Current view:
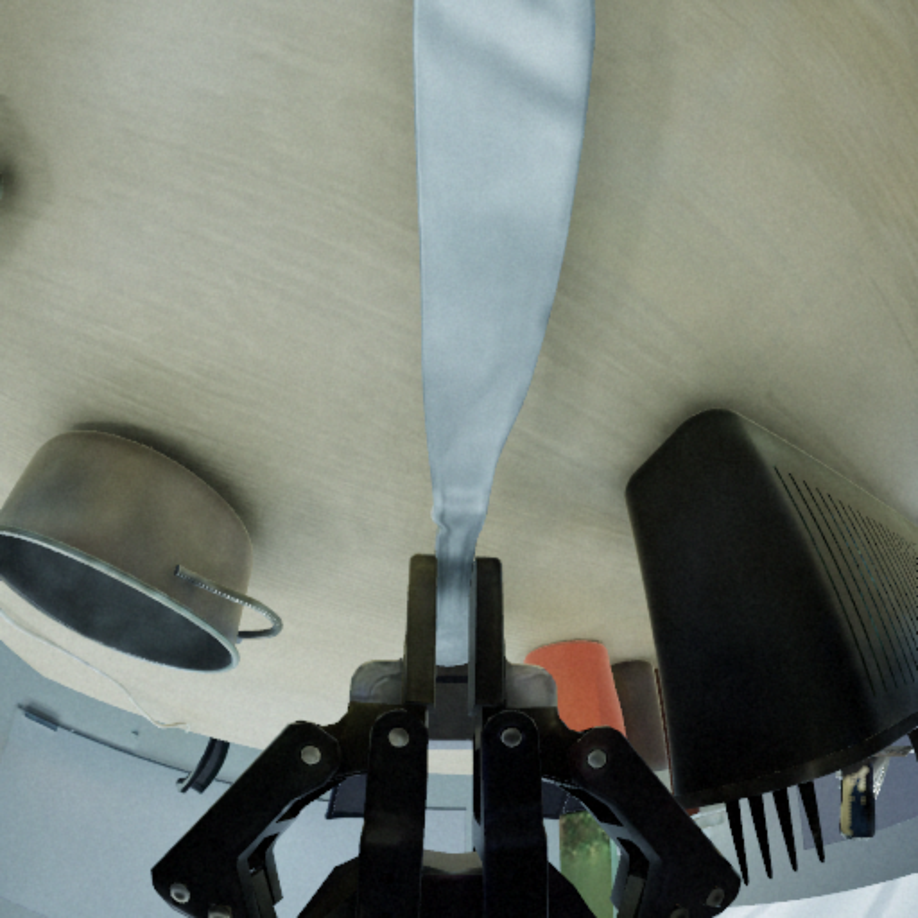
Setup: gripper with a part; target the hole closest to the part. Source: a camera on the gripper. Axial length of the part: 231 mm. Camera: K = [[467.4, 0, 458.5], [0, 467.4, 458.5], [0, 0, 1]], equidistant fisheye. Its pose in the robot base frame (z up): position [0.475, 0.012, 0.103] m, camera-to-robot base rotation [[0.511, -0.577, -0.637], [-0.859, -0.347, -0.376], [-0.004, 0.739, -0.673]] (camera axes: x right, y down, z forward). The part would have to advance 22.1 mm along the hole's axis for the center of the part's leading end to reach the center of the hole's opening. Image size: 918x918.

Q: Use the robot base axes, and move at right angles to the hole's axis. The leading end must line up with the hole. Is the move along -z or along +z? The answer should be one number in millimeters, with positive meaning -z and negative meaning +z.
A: -0.7

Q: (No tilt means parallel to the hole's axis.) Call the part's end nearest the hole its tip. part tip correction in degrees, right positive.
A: -2

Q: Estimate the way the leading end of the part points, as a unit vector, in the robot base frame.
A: [-0.88, -0.47, 0.00]

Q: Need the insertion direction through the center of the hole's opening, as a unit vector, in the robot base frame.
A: [-0.90, -0.44, 0.00]

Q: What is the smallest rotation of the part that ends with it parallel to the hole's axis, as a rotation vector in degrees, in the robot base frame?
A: [0, 0, -2]

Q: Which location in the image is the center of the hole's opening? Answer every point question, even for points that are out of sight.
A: (455, 679)

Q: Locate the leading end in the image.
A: (447, 663)

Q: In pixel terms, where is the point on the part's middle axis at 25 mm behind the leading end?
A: (448, 643)

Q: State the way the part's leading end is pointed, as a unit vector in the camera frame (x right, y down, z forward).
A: [-0.05, 0.67, 0.74]

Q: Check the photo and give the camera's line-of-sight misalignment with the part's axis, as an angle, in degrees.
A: 17°

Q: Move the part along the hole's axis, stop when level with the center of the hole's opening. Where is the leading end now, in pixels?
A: (444, 677)

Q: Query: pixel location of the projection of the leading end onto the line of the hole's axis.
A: (459, 665)
